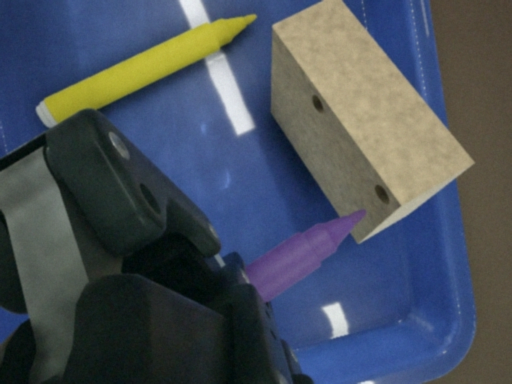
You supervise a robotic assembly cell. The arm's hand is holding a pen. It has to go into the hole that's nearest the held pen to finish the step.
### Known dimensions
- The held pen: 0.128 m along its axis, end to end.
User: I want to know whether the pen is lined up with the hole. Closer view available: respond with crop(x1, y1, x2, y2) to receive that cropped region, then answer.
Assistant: crop(310, 130, 430, 250)
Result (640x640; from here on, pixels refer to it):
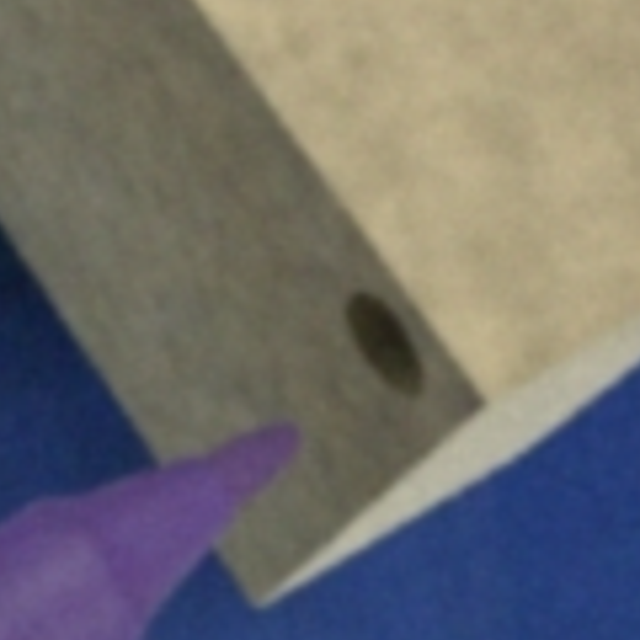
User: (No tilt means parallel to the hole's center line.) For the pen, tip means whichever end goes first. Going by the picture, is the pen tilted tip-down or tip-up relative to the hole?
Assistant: tip-up
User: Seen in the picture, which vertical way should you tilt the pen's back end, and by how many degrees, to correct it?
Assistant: Up, 3.4°
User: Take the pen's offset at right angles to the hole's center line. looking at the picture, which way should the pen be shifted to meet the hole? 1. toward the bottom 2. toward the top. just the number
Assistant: 2
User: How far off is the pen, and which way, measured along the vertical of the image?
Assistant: 2.1 mm toward the bottom
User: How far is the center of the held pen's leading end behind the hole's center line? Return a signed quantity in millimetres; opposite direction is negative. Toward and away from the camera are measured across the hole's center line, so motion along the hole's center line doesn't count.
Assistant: 8.7
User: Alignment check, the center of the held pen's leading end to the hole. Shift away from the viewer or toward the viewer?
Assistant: toward
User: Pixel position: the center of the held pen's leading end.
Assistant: (299, 428)
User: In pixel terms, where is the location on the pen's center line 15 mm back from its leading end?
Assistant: (135, 537)
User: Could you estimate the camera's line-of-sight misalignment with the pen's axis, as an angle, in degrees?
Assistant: 70.2
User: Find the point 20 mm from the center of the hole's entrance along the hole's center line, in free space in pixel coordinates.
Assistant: (147, 481)
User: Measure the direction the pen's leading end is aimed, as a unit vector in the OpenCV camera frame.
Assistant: [0.84, -0.53, 0.14]
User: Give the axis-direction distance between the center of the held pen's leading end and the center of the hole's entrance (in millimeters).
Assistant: 5.5
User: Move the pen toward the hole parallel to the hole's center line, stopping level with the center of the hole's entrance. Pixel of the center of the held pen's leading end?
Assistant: (360, 392)
